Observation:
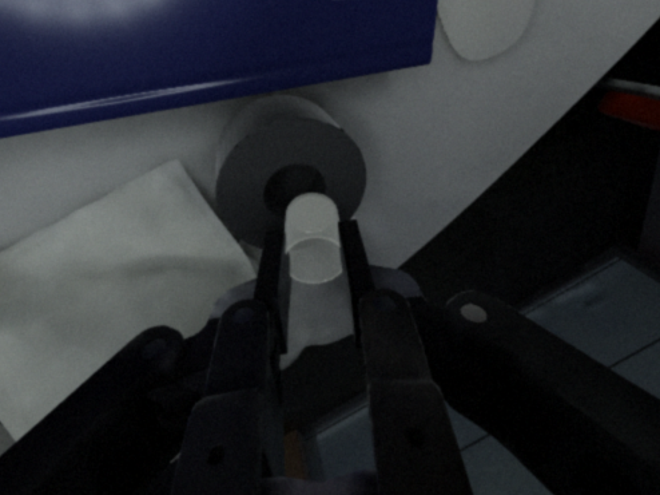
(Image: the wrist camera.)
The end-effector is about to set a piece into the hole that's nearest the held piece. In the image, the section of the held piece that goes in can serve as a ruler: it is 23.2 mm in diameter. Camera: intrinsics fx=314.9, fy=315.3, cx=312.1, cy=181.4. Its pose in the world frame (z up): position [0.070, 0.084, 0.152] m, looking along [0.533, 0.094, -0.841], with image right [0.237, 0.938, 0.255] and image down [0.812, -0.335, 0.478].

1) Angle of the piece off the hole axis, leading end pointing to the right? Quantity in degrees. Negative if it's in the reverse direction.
12
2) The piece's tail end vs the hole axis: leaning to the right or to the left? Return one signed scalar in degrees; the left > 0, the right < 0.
12
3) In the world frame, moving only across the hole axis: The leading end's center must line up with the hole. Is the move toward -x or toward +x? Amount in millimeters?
9.6 mm -x
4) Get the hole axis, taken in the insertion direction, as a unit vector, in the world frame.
[0.00, 0.00, -1.00]
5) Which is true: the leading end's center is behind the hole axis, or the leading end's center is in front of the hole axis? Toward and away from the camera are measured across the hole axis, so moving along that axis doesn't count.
behind
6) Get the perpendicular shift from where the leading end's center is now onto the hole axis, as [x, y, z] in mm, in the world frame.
[-9.6, -3.6, 0.0]
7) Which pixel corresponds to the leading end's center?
[311, 213]
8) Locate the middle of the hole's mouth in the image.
[295, 192]
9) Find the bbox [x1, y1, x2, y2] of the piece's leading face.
[285, 191, 337, 233]
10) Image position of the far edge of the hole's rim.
[305, 216]
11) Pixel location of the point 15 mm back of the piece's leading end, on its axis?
[313, 235]
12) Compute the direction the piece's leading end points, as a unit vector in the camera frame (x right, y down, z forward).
[-0.04, -0.51, 0.86]
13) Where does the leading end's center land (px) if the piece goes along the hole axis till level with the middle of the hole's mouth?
[308, 206]
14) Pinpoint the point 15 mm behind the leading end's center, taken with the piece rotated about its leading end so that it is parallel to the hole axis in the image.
[321, 234]
